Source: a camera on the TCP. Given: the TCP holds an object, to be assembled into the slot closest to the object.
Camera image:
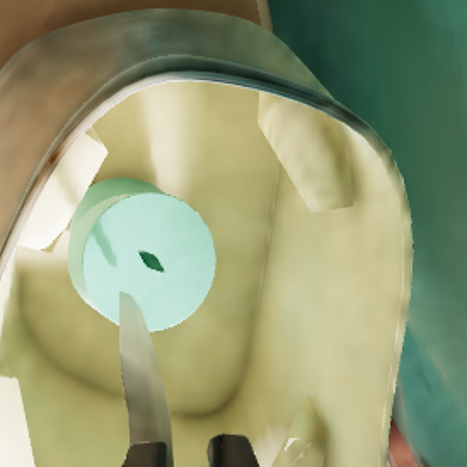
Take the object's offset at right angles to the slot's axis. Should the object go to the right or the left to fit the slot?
It should go to the right.
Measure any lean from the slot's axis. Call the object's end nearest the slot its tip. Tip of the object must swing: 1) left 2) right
1
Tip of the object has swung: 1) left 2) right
2
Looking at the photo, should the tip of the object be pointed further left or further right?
It should be pointed further left.
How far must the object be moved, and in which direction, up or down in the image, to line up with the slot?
11 mm up
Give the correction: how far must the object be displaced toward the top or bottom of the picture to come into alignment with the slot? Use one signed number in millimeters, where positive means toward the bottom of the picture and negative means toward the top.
-11 mm
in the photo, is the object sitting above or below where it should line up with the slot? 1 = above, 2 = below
2
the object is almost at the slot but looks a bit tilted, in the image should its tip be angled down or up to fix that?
its tip should be angled down.
